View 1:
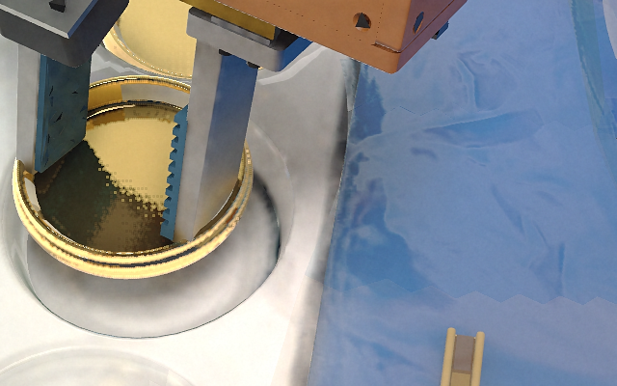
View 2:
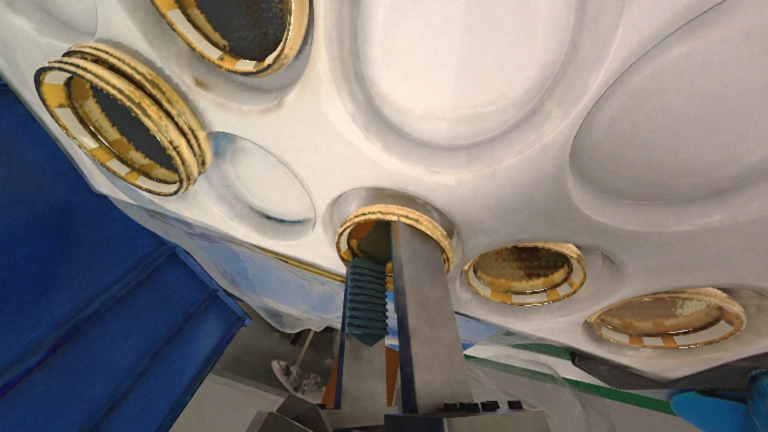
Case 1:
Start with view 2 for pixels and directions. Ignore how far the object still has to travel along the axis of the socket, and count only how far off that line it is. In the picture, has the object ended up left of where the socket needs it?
No

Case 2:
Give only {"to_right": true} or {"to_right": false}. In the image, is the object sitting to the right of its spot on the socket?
{"to_right": true}

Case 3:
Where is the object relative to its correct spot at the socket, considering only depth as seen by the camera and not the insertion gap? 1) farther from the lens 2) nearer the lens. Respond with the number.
2

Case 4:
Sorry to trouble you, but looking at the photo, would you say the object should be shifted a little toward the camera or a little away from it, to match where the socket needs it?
away
